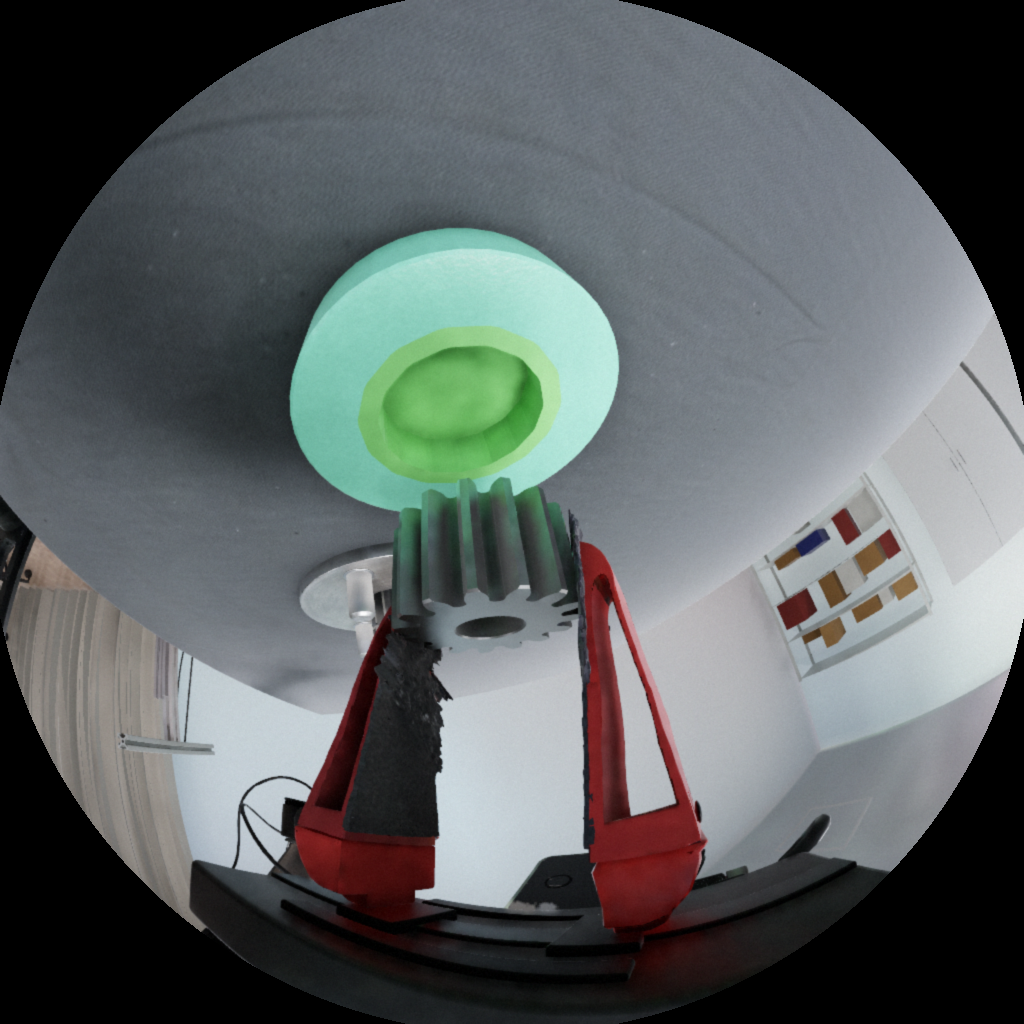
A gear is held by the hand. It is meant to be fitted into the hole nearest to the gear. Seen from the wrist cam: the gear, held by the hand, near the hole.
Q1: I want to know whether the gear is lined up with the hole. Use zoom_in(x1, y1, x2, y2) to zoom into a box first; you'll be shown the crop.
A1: zoom_in(270, 240, 700, 670)
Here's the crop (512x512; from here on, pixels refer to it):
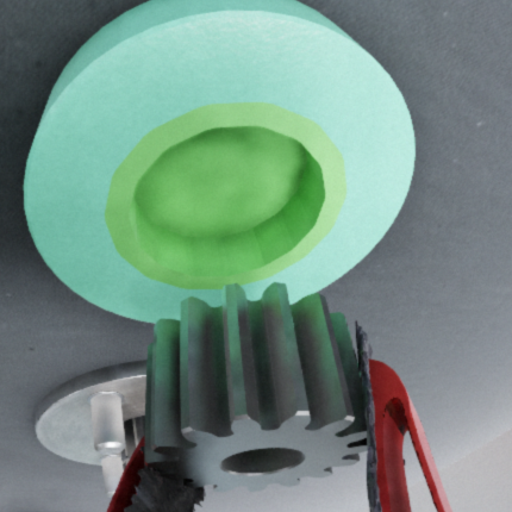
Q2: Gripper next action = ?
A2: Tilt the gear's rear end 6.9° right and 4.6° away from the camera, pivoting on its leading end. Move the gear 3 mm right and 11 mm toward the camera. Then slide it straight in.
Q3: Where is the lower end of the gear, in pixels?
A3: [249, 348]
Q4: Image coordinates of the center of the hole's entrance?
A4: [230, 211]
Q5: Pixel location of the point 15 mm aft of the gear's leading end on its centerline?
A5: [256, 412]
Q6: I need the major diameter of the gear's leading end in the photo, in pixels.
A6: 199 px
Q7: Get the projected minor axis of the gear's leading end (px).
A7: 113 px
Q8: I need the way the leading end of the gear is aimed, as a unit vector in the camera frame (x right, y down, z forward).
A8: [-0.14, -0.80, 0.59]
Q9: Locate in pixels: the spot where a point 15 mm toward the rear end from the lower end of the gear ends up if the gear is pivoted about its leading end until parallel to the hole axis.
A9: [266, 413]
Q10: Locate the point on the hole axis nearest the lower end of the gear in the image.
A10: [258, 315]
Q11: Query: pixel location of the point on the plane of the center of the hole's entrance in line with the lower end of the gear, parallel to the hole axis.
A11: [224, 247]
